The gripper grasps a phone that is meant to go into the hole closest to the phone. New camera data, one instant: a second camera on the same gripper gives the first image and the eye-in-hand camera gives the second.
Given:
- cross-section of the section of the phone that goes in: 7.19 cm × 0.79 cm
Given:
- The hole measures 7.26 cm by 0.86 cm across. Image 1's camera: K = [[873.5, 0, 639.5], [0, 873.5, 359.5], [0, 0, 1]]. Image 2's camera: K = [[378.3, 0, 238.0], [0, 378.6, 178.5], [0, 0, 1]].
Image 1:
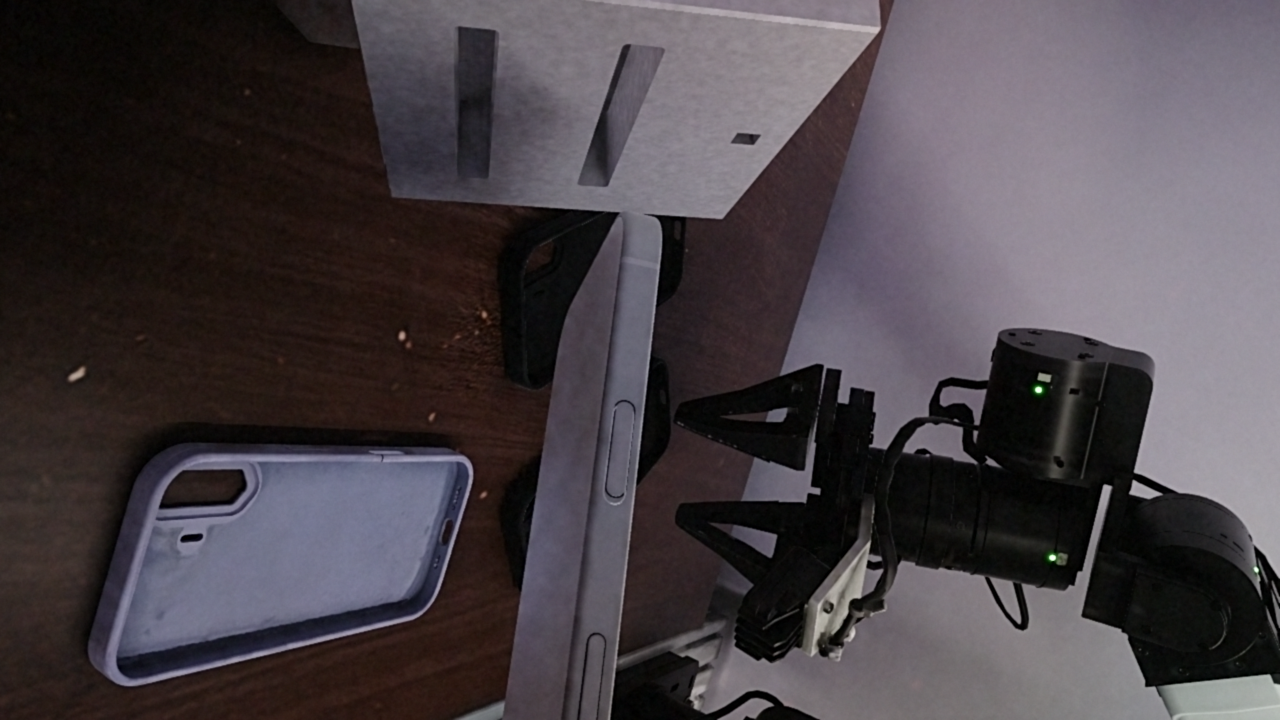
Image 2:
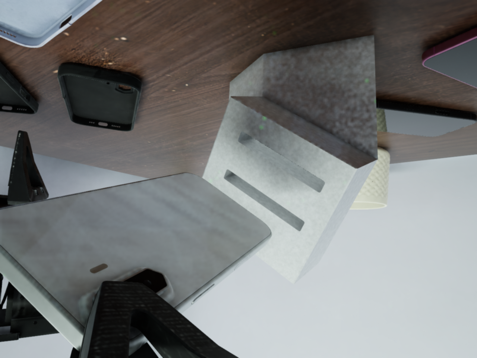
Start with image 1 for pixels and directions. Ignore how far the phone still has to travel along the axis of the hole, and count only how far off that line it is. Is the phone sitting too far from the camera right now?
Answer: Yes
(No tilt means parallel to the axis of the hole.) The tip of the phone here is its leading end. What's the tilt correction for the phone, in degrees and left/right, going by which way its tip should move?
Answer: 7° left
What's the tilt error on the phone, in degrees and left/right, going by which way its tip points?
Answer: 7° right
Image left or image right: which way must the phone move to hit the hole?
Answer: Image right
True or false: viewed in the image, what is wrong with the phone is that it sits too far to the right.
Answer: False
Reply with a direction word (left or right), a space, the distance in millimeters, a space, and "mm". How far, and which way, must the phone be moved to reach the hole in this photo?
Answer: right 1.6 mm
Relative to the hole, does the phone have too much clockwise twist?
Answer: Yes.
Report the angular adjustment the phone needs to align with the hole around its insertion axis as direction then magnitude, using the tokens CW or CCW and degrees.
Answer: CCW 4
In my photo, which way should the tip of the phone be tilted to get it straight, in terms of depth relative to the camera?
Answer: Toward the camera
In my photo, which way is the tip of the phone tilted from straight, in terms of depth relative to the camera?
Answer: Away from the camera
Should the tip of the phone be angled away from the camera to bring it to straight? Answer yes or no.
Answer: no
